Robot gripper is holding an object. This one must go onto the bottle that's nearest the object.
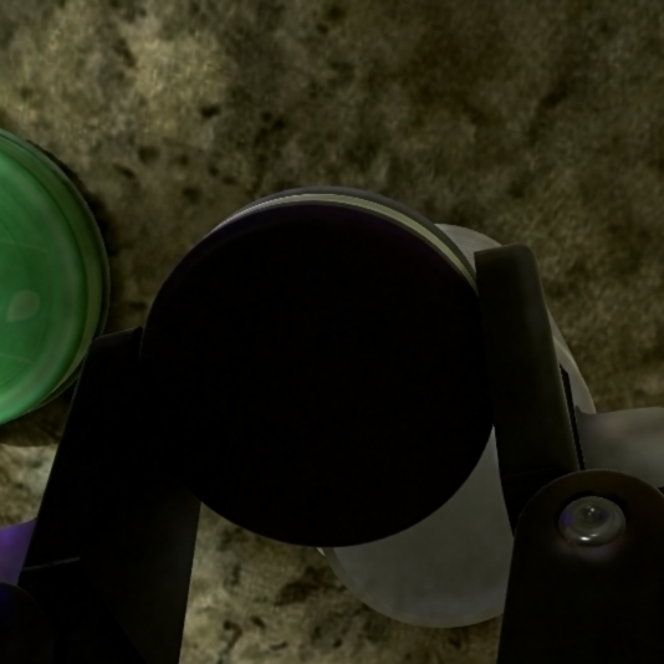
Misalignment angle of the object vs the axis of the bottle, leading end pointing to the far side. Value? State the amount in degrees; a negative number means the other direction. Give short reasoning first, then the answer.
If it were straight, the object would be seen about 16° from end-on
It's seen about 19° from end-on
Its tail end leans 19 - 16 = 3° to the far side, so its leading end points to the near side
Answer: -3

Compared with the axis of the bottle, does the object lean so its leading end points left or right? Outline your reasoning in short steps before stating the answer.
Leading end at (329,350)
10 mm back along its center line: (318,377)
If it were straight, that would be at (321,373)
The difference has a component of 2.7 px left
At about 8.9 px/mm, that's 2.7 / 8.9 = 0.3 mm
Its tail end leans asin(0.3 / 10) = 2° that way, so its leading end points right
Answer: right

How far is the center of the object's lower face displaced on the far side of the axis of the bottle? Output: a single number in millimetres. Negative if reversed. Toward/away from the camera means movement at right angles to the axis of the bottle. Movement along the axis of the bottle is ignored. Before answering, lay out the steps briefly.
Leading end at (329,350), bottle at (439,516)
Gap along the axis ≈ 9.1 mm
Pushed straight on, it lands at (336,331)
Its miss has a component of 172.6 px to the near side
Scale that way ≈ 7.11 px/mm
Offset = 172.6 / 7.11 = 24.3 mm
Answer: -24.3

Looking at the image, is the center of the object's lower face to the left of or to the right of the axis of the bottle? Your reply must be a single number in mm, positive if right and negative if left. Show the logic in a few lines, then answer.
Leading end at (329,350), bottle at (439,516)
Gap along the axis ≈ 9.1 mm
Pushed straight on, it lands at (336,331)
Its miss has a component of 121.8 px left
Scale that way ≈ 7.54 px/mm
Offset = 121.8 / 7.54 = 16.2 mm
Answer: -16.2

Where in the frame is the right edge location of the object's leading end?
(495,368)

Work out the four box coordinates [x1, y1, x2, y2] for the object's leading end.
[168, 185, 495, 498]

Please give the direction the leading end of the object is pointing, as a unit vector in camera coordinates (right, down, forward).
[0.10, -0.31, 0.94]

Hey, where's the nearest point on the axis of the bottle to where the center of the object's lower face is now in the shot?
(440,545)
